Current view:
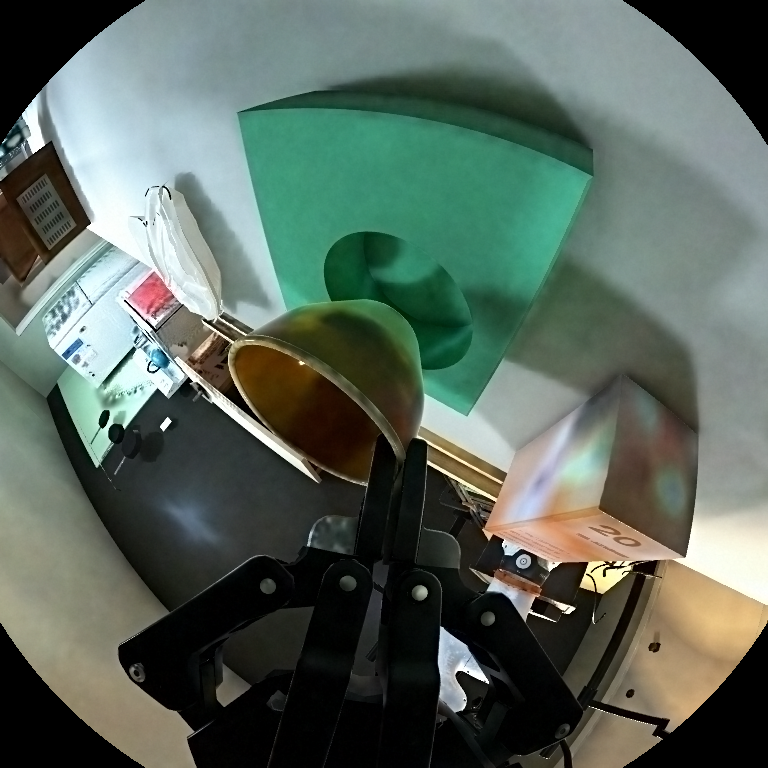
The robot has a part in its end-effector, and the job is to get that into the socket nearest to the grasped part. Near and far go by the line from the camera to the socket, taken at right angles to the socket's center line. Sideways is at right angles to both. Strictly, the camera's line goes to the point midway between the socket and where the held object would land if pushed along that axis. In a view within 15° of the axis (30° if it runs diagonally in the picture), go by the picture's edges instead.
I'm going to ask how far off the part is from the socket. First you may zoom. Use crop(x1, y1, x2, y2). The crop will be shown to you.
crop(250, 200, 570, 520)
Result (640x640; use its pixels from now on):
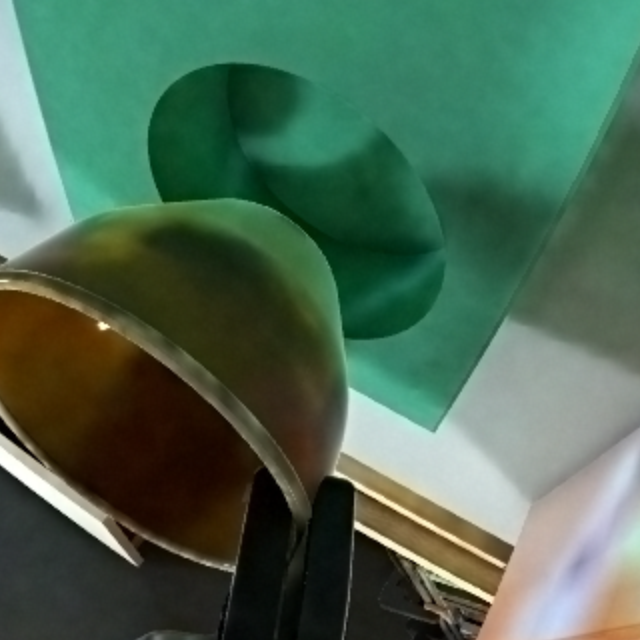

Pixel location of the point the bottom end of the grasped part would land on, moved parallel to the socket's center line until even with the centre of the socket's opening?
(267, 261)

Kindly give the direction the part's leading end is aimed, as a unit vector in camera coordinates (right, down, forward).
[0.48, -0.67, 0.57]

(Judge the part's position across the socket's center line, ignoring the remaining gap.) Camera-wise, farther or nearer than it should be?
Farther

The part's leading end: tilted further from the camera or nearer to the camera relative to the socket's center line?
Further

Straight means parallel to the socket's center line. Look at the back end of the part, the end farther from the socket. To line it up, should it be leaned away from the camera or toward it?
Away

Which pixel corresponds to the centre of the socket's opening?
(282, 217)

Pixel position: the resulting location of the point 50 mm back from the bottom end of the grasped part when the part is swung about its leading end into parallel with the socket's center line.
(110, 457)

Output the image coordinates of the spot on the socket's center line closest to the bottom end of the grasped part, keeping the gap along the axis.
(273, 227)

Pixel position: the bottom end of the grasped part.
(259, 271)

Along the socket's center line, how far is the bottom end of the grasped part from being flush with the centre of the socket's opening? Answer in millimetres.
3.2 mm
